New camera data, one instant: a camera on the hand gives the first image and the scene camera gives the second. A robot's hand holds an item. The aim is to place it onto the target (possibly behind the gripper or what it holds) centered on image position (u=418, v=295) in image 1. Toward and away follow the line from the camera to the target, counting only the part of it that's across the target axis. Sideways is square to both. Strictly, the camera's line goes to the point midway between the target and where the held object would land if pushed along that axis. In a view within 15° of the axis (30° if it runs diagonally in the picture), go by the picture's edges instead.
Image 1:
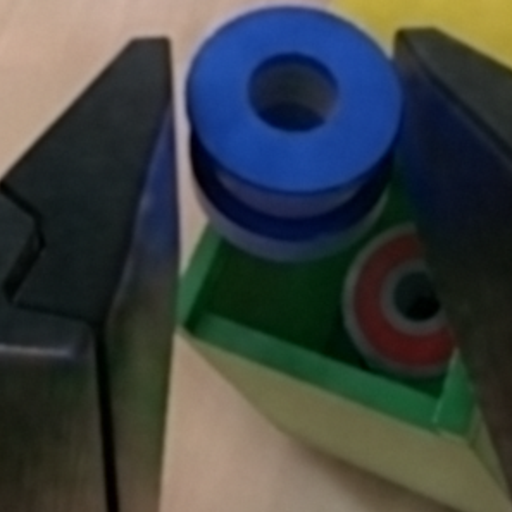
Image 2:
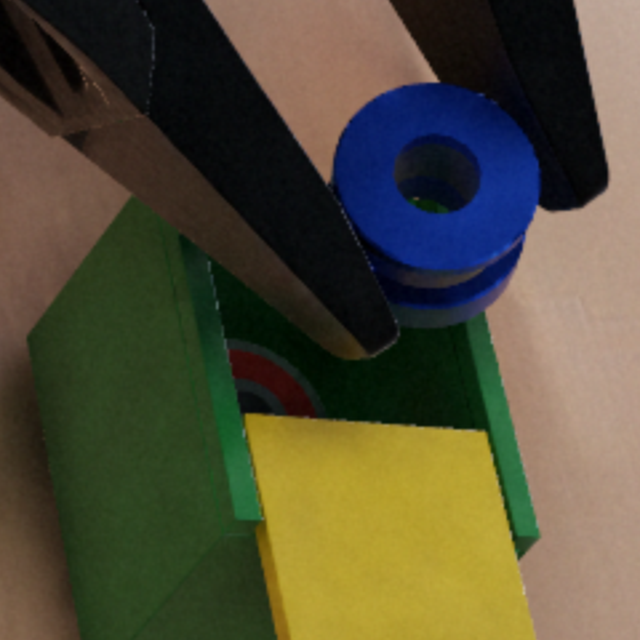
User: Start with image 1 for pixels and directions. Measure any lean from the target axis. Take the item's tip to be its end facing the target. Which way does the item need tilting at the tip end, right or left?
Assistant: Right
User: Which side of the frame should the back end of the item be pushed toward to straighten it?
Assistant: Left
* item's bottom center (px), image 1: x=288, y=165
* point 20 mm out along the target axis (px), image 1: x=365, y=216
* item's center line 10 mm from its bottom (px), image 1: x=291, y=114
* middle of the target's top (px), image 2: x=249, y=415
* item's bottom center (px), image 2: x=419, y=236
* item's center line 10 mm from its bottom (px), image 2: x=432, y=192
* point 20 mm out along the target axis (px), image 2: x=334, y=313
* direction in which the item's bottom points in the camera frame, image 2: [-0.13, 0.44, 0.89]
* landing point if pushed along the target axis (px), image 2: x=278, y=404
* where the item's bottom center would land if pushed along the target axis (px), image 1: x=384, y=300
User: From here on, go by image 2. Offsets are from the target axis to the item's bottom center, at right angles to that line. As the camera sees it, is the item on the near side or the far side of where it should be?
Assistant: the far side
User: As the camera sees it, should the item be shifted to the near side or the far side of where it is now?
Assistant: the near side
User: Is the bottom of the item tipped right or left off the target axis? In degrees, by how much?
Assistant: right, 11°
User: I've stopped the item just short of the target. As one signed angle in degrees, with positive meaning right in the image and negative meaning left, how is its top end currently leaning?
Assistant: -11°
